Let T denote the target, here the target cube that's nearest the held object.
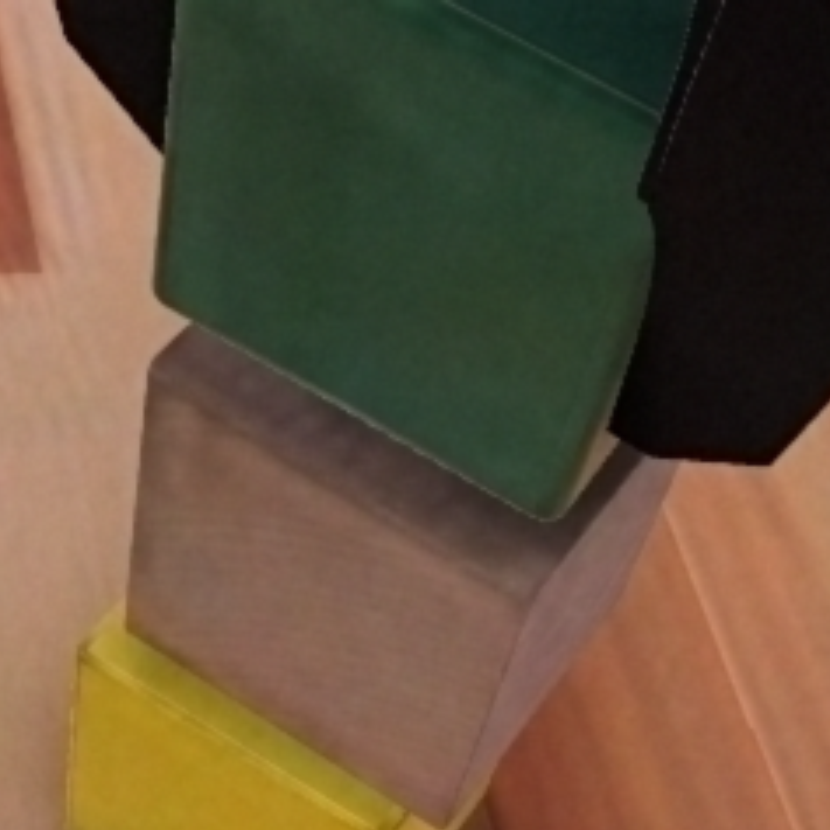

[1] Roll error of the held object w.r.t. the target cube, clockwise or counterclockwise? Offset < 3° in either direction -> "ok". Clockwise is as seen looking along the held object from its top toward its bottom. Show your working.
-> Across its bottom, its midline runs from (269, 175) to (660, 392)
Matched to the target cube, that would run from (273, 171) to (656, 396)
So it's rolled about 2° counterclockwise
Answer: ok

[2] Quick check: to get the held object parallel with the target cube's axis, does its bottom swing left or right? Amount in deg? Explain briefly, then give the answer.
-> Bottom at (461, 281)
20 mm back along its center line: (535, 11)
If it were straight, that would be at (534, 8)
The difference has a component of 2.8 px right
At about 18.5 px/mm, that's 2.8 / 18.5 = 0.2 mm
Its top leans asin(0.2 / 20) = 1° that way, so its bottom points left
Answer: 1° right

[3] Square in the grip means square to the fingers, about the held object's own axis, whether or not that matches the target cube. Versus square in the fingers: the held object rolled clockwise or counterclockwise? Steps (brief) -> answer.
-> Across its bottom, its midline runs from (269, 175) to (660, 392)
Square in the fingers, that would run from (274, 171) to (656, 396)
So it's rolled about 2° counterclockwise
Answer: Counterclockwise

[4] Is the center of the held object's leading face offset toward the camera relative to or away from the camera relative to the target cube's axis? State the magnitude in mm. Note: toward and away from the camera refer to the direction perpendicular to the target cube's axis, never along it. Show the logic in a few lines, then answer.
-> Bottom at (461, 281), target cube at (452, 350)
Gap along the axis ≈ 8.2 mm
Pushed straight on, it lands at (436, 373)
Its miss has a component of 25.9 px toward the camera
Scale that way ≈ 10.71 px/mm
Offset = 25.9 / 10.71 = 2.4 mm
Answer: 2.4 mm toward

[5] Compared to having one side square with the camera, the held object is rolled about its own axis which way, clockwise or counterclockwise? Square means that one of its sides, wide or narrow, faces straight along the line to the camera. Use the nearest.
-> Clockwise

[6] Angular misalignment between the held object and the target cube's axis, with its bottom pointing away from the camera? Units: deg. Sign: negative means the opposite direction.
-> 1

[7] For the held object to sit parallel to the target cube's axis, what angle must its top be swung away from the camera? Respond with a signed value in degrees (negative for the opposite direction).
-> 1

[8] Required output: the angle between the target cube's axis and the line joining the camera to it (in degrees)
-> 46

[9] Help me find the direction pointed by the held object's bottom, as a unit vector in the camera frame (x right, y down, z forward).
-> [-0.16, 0.52, 0.84]
